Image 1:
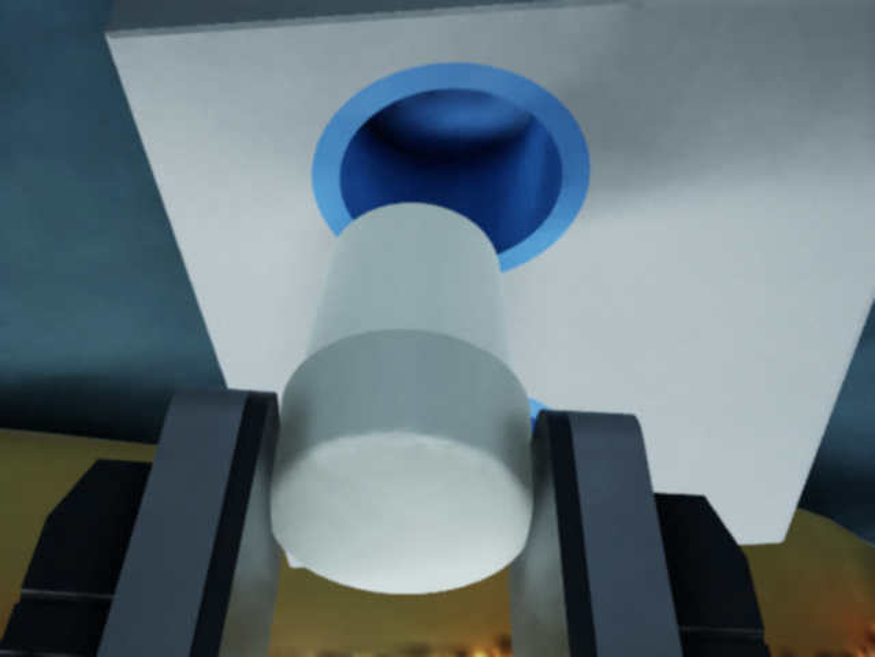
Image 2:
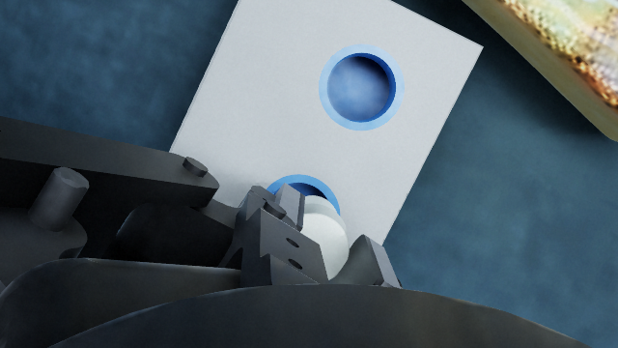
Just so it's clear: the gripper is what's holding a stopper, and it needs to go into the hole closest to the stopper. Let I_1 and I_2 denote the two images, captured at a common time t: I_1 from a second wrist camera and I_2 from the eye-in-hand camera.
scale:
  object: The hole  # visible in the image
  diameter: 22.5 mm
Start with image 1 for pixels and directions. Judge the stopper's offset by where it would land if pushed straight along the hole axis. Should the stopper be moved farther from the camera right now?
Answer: No

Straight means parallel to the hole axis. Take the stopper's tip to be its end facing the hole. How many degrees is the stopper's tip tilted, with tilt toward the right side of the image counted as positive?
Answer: 2°

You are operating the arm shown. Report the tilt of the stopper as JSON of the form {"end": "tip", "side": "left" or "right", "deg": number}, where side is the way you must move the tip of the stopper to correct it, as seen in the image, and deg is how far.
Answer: {"end": "tip", "side": "left", "deg": 2}

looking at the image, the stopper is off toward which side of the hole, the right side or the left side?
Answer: the left side

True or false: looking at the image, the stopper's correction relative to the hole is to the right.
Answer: True

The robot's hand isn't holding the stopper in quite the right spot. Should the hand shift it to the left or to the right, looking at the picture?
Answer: It should shift it to the right.

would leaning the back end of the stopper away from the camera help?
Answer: yes

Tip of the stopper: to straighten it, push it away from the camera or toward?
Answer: Toward
